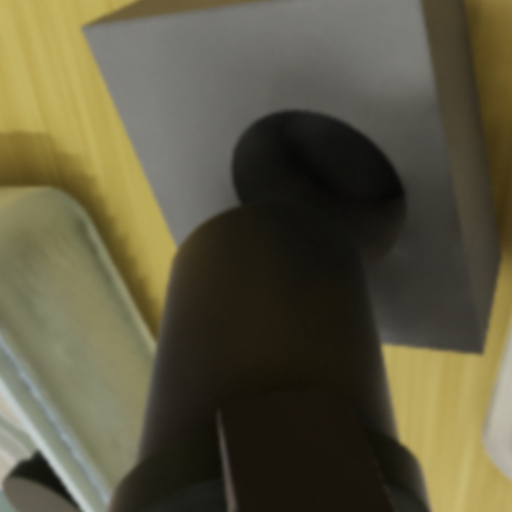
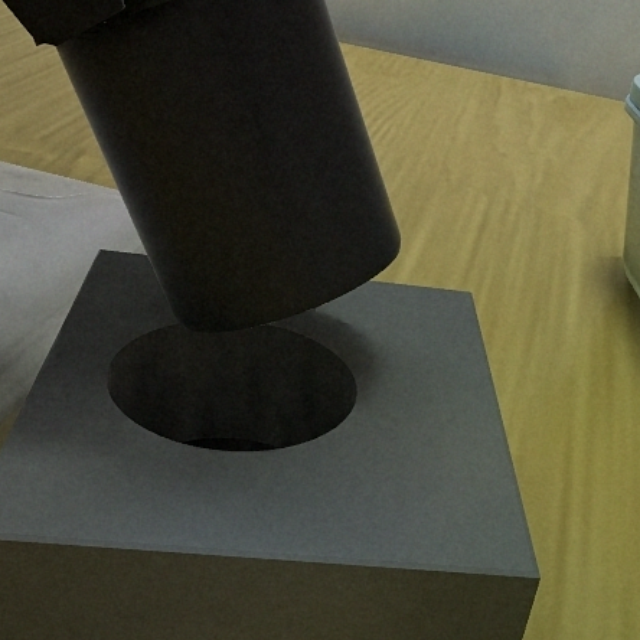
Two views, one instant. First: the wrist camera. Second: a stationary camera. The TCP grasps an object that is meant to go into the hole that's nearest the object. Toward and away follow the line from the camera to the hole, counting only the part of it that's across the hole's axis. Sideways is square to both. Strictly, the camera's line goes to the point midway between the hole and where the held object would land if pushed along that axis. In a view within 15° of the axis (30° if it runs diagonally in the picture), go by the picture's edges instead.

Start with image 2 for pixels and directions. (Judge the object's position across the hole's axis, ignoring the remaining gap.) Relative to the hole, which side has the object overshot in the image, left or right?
Right

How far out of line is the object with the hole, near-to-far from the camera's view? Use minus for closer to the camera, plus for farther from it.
+14 mm

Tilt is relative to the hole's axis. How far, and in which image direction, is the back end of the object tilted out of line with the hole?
25° to the left

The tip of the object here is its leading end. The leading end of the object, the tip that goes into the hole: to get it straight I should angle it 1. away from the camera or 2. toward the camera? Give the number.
1
